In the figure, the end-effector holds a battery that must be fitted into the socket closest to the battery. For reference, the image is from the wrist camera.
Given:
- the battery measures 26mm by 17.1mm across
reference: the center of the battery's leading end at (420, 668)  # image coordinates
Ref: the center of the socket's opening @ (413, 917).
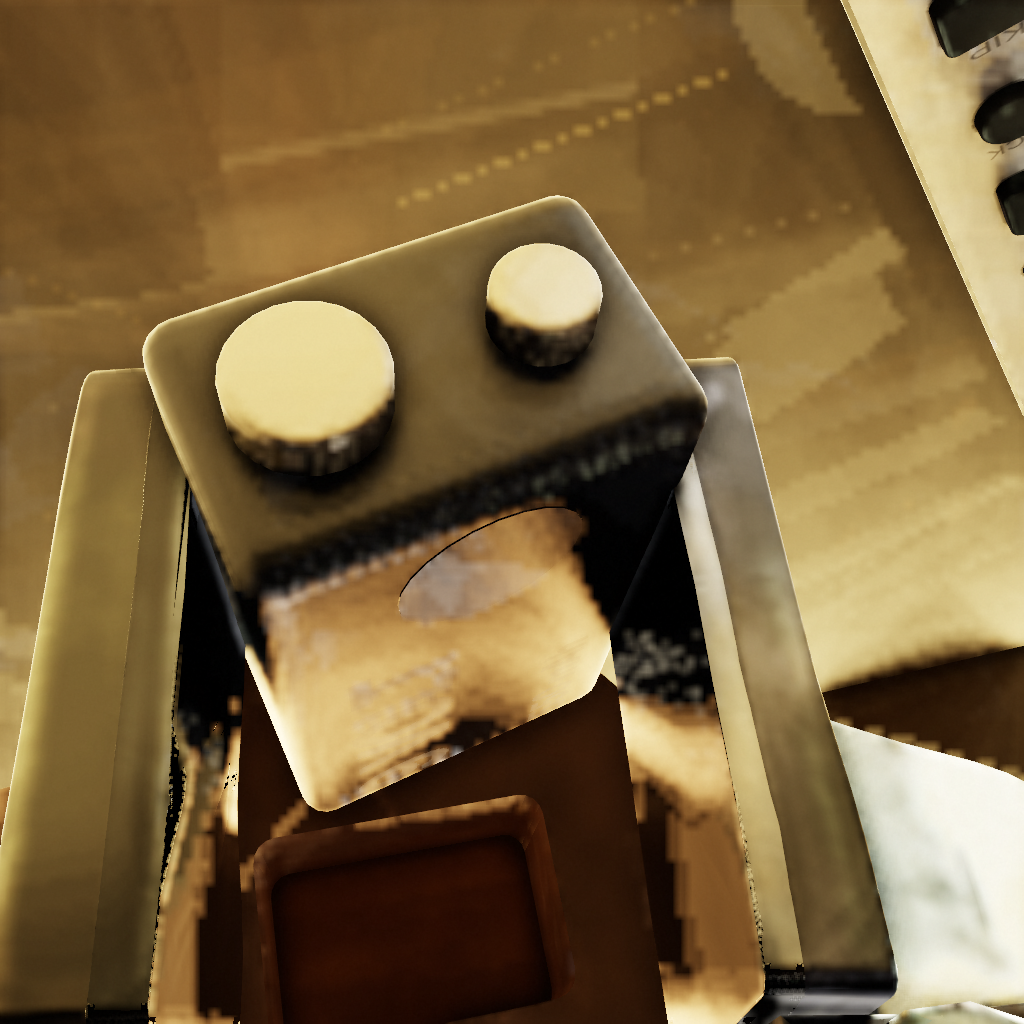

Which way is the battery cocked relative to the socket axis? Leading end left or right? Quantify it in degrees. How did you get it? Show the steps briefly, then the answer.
Leading end at (420, 668)
30 mm back along its center line: (424, 500)
If it were straight, that would be at (430, 501)
The difference has a component of 5.7 px left
At about 16.14 px/mm, that's 5.7 / 16.14 = 0.4 mm
Its tail end leans asin(0.4 / 30) = 1° that way, so its leading end points right
Answer: Right, 1°
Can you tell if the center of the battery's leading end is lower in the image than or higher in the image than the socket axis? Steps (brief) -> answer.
Leading end at (420, 668), socket at (413, 917)
Gap along the axis ≈ 18.9 mm
Pushed straight in, it lands at (416, 733)
Its miss has a component of 183.3 px up in the image
Scale that way ≈ 10.56 px/mm
Offset = 183.3 / 10.56 = 17.4 mm
Answer: Higher
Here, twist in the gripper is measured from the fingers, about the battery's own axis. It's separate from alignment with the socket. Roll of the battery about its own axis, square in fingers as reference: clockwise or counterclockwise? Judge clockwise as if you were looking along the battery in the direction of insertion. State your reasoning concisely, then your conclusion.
Across its leading end, its midline runs from (276, 730) to (555, 610)
Square in the fingers, that would run from (266, 675) to (570, 661)
So it's rolled about 22° counterclockwise
Answer: Counterclockwise
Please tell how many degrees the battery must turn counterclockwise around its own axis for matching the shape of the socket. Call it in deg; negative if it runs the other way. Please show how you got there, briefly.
Across its leading end, its midline runs from (276, 730) to (555, 610)
Matched to the socket, that would run from (266, 692) to (568, 644)
So it's rolled about 15° counterclockwise
Answer: -15
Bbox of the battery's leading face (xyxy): [240, 532, 600, 823]
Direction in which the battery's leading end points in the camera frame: [-0.08, 0.46, 0.88]
